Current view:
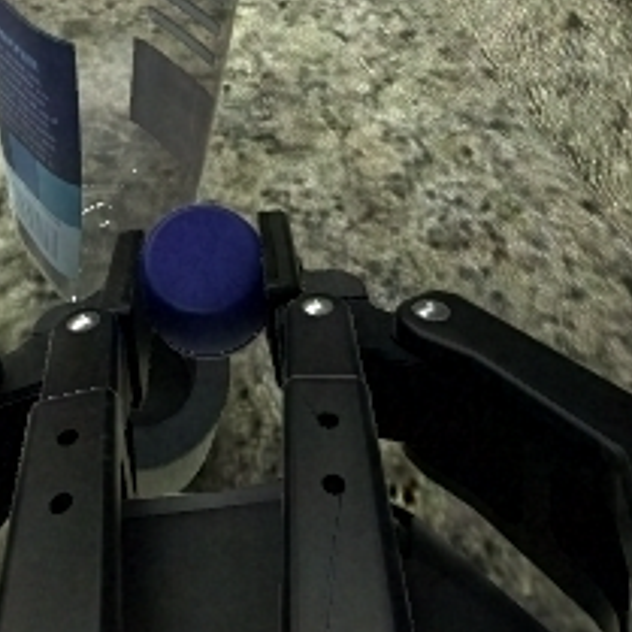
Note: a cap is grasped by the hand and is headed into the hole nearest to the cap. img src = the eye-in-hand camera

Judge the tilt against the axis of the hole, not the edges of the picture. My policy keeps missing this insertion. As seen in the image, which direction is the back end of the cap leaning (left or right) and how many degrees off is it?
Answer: Left, 8.6 degrees
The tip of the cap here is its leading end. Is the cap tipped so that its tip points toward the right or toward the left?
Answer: Its tip points toward the right.
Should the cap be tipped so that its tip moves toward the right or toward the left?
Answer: Its tip should move toward the left.
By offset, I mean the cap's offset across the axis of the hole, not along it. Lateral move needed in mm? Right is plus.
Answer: -15 mm
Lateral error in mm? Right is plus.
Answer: 15 mm
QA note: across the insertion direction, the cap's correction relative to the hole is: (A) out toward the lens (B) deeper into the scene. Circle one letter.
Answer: A
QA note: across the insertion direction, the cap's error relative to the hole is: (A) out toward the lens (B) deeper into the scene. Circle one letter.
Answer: B
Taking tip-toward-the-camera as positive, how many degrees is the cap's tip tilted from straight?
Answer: -7.6 degrees
